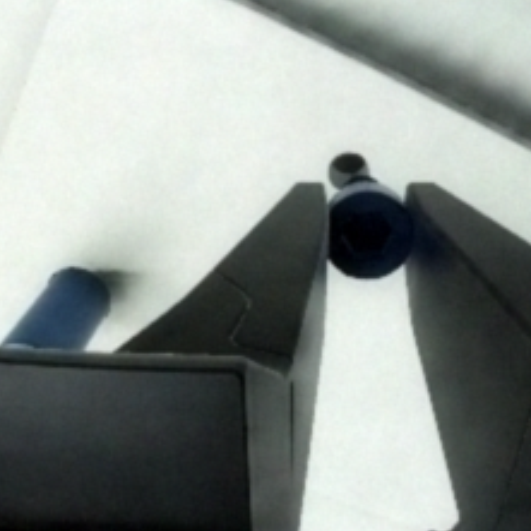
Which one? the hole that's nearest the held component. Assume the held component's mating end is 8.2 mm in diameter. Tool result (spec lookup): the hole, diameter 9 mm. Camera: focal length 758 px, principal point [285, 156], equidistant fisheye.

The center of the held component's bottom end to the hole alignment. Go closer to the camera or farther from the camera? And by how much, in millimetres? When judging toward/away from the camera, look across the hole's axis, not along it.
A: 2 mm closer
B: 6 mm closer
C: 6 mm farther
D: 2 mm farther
C

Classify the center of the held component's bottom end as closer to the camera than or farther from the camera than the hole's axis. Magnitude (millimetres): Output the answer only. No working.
6 mm closer

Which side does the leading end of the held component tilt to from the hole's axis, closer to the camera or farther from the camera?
farther

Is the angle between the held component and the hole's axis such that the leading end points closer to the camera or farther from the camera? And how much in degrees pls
8° farther

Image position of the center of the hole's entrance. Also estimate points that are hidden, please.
[349, 172]

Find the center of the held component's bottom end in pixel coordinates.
[361, 198]

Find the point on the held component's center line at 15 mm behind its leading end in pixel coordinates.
[364, 216]

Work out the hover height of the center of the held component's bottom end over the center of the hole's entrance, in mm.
34

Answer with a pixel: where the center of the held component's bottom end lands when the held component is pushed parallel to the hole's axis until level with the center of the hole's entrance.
[357, 147]

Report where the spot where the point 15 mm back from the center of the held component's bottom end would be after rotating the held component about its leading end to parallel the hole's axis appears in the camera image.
[364, 229]

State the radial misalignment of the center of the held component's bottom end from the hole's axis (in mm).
6
